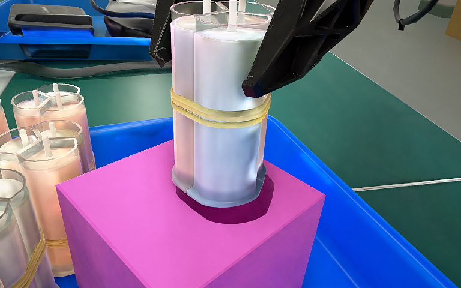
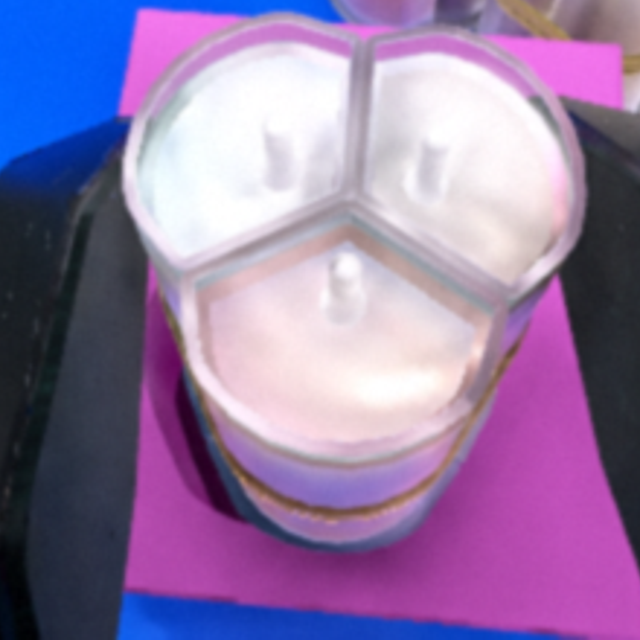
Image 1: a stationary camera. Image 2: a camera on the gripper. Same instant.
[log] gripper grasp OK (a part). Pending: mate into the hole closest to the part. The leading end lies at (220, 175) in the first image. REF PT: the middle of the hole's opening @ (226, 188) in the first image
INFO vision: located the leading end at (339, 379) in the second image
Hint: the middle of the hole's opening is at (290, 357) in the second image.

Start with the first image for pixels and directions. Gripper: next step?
Move the part 3.0 mm right and 6.1 mm towards the camera. Then push it straight in.
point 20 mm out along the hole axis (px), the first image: (230, 144)
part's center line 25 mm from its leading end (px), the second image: (342, 329)
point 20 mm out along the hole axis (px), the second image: (283, 320)
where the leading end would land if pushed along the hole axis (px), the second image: (338, 381)
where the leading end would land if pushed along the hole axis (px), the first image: (220, 178)

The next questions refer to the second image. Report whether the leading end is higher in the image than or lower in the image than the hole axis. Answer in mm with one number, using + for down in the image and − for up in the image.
+3.0

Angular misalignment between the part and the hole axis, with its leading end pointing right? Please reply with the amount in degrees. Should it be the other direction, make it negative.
-1
